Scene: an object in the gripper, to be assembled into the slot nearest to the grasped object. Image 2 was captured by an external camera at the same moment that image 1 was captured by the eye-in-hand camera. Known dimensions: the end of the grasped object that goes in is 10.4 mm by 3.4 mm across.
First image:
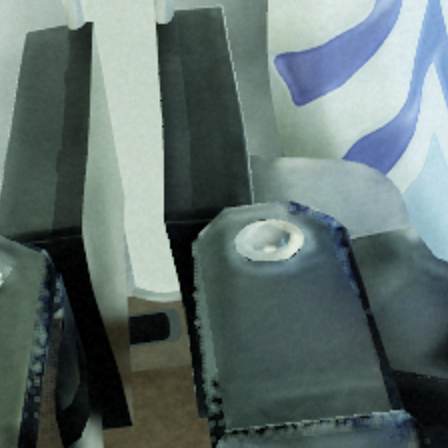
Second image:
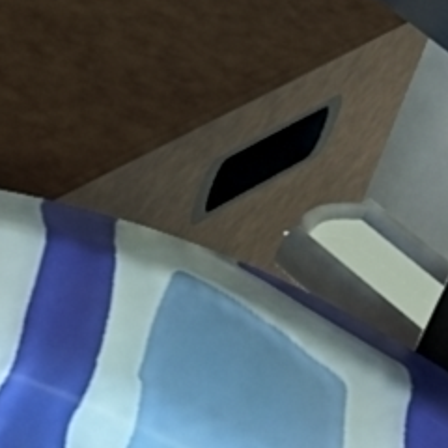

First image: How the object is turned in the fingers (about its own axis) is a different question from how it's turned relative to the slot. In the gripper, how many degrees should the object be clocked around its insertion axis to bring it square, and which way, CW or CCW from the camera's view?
10° CCW
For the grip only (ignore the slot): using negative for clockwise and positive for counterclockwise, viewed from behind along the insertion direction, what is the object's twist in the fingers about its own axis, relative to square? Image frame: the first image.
-10°
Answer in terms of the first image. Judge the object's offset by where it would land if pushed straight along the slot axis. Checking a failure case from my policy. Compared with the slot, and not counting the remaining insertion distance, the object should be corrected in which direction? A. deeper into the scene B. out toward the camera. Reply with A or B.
A
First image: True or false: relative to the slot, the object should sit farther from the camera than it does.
True
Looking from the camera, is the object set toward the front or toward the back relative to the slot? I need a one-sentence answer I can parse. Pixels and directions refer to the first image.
It is set toward the front.
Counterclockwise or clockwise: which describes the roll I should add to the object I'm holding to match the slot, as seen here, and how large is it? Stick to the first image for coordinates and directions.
Counterclockwise, 11°.
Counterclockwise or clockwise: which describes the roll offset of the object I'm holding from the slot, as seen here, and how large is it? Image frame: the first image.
Clockwise, 11°.
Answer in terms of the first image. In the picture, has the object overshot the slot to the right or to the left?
It has overshot to the right.
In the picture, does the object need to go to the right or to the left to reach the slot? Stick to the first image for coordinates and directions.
It needs to go to the left.
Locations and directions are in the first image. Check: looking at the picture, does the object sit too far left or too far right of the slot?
Too far right
